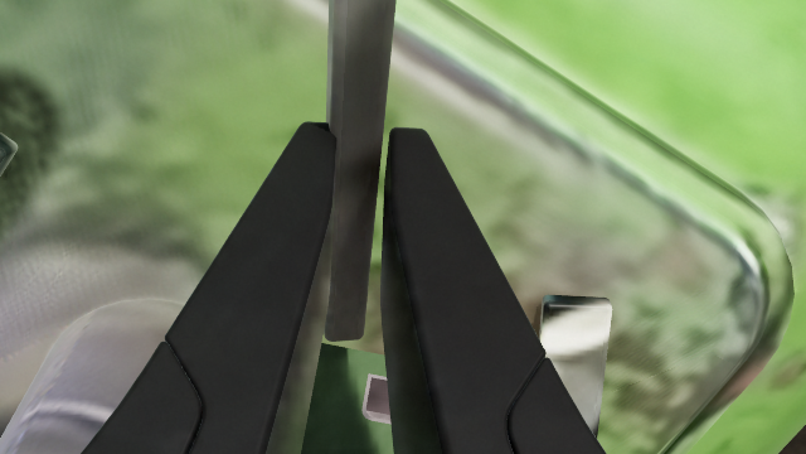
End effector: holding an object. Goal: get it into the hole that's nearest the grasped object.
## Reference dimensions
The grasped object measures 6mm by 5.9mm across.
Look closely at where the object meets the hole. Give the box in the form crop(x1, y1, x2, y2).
crop(240, 184, 510, 454)
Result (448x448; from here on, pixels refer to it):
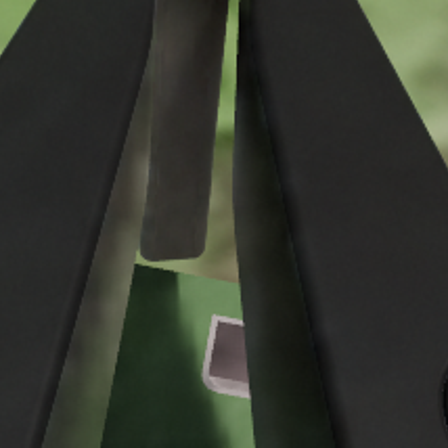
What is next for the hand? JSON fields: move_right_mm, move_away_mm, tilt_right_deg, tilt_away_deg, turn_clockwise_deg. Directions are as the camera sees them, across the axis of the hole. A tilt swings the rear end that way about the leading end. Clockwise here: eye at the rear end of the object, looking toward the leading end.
{"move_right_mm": 9.4, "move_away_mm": -5.8, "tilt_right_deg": 3, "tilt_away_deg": 1, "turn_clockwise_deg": 15}
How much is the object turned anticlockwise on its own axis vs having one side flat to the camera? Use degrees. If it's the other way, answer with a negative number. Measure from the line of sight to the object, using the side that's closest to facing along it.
8
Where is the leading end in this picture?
[170, 237]
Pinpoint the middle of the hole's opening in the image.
[247, 359]
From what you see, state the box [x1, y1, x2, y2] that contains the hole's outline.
[206, 320, 288, 398]
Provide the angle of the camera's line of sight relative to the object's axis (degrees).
32
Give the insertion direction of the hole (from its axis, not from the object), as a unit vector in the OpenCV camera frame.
[-0.14, 0.61, 0.78]
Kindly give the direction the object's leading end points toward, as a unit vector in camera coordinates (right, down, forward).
[-0.09, 0.62, 0.78]
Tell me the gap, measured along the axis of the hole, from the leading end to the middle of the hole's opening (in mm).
8.4
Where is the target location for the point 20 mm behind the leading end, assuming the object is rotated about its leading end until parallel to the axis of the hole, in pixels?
[192, 105]
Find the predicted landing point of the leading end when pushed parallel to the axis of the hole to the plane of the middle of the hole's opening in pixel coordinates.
[162, 283]
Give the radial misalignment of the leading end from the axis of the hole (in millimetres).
11.0
